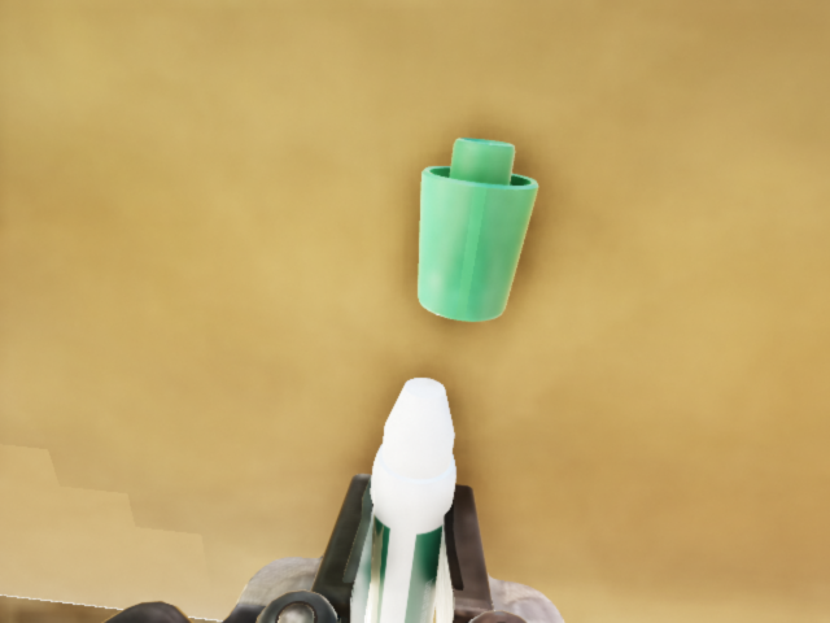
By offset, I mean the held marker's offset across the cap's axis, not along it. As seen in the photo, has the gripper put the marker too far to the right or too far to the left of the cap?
It has put it too far to the left.
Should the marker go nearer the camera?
No
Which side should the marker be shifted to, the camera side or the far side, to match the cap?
The far side, 3 mm.
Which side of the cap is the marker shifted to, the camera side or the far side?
The camera side, 3 mm.
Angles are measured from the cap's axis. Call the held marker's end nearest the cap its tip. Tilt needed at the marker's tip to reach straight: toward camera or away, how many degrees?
Toward, 3.9°
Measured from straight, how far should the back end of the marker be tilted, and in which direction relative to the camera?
3.9°, away from the camera
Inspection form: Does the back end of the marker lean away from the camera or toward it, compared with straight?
The back end leans 3.9° toward the camera.
